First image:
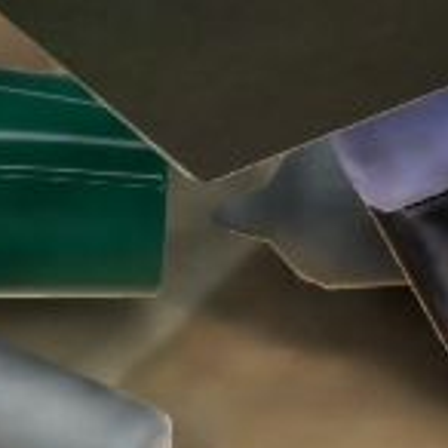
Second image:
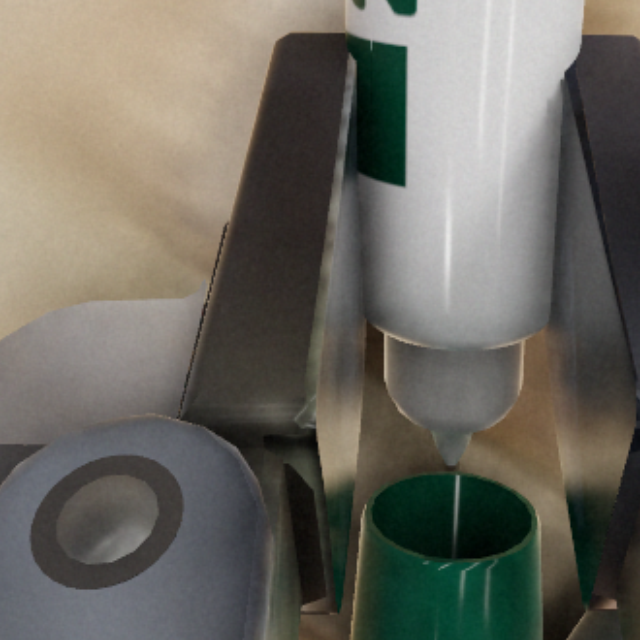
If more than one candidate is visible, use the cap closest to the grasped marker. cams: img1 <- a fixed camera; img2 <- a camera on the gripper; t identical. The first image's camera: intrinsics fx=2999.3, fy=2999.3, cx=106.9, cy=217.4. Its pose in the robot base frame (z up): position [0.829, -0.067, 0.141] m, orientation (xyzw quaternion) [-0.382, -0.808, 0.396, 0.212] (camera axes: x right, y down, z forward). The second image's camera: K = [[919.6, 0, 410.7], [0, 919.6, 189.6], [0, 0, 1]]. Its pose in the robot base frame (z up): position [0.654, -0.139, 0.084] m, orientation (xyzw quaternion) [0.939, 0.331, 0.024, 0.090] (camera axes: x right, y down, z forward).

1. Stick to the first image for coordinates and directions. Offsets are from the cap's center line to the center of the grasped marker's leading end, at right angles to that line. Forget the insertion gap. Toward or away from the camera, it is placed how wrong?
Too far away from the camera
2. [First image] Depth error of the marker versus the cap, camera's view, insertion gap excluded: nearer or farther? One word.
farther
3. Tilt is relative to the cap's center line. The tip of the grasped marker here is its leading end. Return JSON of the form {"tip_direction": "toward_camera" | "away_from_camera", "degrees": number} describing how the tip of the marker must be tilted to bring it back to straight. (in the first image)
{"tip_direction": "toward_camera", "degrees": 4}
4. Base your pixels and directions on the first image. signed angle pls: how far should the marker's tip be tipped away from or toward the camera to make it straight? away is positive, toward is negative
-4°
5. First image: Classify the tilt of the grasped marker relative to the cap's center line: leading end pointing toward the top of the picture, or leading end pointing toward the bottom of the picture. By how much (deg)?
down, 7°
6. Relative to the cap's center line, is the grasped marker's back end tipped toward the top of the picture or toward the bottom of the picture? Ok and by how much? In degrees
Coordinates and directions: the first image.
up, 7°
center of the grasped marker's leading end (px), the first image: [212, 217]
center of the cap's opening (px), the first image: [164, 191]
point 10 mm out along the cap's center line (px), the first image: [299, 198]
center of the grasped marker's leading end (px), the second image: [450, 462]
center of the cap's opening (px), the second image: [451, 513]
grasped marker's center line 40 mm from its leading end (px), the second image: [471, 8]
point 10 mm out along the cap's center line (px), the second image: [457, 406]
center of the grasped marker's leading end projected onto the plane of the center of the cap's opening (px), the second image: [448, 500]
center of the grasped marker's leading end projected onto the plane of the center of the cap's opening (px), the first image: [163, 215]
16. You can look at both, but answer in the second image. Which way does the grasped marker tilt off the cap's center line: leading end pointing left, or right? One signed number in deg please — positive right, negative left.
0
